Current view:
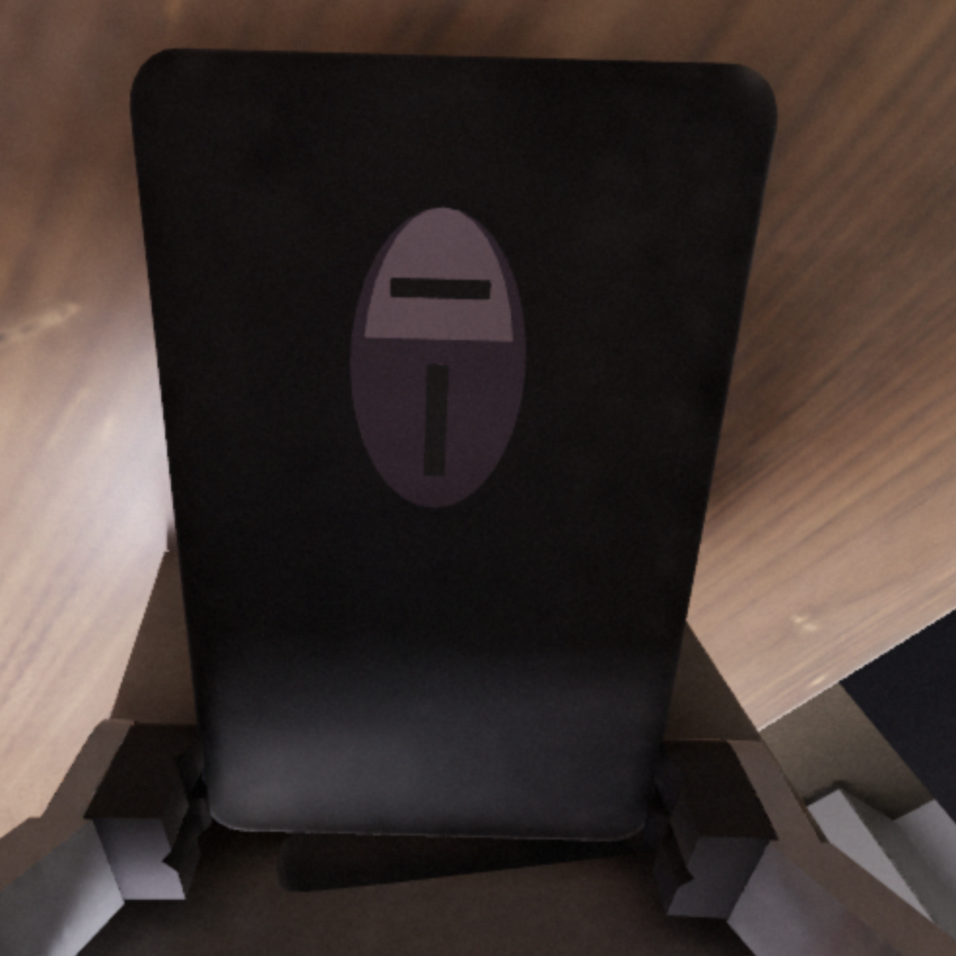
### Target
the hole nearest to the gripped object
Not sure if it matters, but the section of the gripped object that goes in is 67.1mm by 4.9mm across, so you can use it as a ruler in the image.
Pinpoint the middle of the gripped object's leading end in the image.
[427, 830]
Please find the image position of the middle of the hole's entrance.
[503, 837]
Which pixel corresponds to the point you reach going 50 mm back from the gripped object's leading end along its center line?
[438, 521]
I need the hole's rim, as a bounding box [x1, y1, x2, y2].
[276, 789, 714, 891]
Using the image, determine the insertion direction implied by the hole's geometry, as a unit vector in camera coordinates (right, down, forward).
[-0.01, 0.80, 0.60]
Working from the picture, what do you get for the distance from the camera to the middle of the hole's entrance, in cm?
11.4 cm
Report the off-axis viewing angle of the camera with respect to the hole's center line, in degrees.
28.6 degrees
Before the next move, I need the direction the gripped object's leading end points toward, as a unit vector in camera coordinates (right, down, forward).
[-0.02, 0.94, 0.34]
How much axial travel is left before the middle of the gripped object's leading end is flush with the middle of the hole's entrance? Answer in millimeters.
5.8 mm
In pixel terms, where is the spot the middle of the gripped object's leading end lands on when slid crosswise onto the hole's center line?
[506, 818]
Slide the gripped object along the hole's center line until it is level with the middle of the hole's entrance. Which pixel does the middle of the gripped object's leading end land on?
[426, 849]
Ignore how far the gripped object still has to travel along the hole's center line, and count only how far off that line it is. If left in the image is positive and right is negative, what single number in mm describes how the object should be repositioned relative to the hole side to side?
-12.0 mm
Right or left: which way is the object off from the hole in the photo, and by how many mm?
Left, 12.0 mm
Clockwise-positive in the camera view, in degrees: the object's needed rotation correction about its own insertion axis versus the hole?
-7.8°
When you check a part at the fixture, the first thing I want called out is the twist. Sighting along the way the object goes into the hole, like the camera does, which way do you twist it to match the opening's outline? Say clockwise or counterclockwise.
counterclockwise
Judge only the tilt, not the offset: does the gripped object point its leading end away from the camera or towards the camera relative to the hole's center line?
towards
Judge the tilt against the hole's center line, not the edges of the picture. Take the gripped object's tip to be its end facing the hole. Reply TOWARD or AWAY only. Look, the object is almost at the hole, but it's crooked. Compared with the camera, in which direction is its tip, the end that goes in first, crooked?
TOWARD
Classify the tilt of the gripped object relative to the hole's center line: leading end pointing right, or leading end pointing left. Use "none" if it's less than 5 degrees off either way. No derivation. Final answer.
none
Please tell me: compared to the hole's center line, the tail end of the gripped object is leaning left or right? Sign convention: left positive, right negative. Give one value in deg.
2.0
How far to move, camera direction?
3.9 mm away from the camera.
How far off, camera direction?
3.9 mm too close to the camera.
